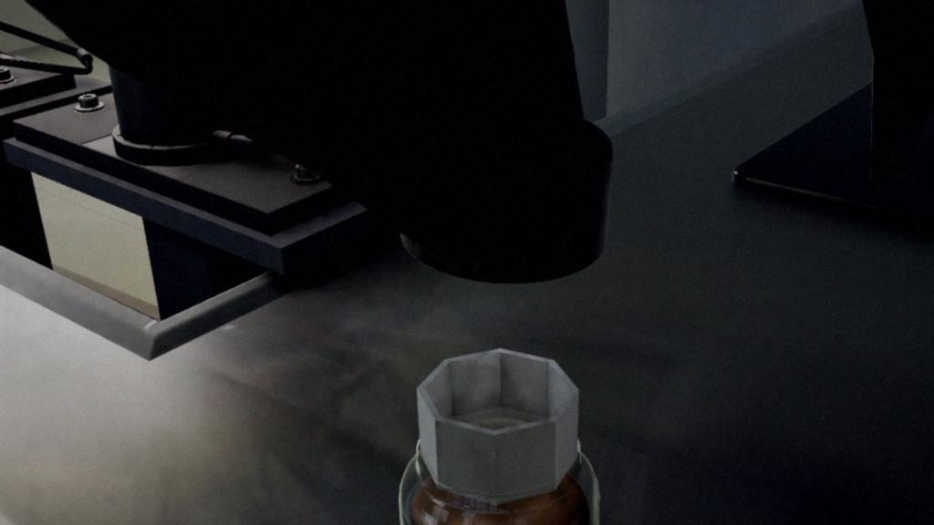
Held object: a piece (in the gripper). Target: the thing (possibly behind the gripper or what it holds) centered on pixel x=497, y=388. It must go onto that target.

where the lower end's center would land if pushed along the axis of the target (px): (506, 392)
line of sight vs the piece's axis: 64°
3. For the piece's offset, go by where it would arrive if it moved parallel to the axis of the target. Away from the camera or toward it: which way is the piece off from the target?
toward
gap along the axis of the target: 33 mm
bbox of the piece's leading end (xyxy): [400, 194, 605, 285]
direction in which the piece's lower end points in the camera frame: [-0.03, 0.89, 0.46]
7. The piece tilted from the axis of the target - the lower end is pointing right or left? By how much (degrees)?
3° left
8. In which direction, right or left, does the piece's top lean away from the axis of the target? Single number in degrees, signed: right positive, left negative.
3
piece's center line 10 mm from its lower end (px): (505, 184)
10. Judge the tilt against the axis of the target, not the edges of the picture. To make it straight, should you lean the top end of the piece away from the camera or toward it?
away
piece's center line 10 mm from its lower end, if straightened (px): (502, 184)
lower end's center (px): (503, 236)
